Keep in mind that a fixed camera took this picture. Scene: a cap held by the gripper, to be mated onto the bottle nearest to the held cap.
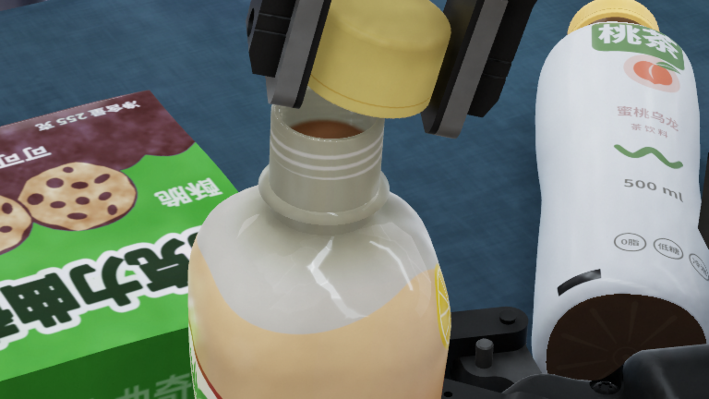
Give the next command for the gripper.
Tilt the cap's top 12 deg to the left and 3 deg toward the viewer, pivoting on its leading end. Move the cap 7.7 mm to the left and 0.6 mm away from the viewer. Then guide it straight on.
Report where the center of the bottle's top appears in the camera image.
(328, 110)
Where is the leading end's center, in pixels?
(363, 81)
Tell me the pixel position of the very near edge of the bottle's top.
(326, 141)
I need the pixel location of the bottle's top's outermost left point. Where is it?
(270, 107)
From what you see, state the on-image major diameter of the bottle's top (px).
114 px
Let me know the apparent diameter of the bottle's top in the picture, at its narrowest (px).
61 px
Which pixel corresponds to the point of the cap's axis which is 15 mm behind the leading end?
(382, 23)
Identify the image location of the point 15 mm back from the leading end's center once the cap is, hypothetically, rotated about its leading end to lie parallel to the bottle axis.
(367, 23)
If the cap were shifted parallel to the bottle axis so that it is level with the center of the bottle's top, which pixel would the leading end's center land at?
(361, 113)
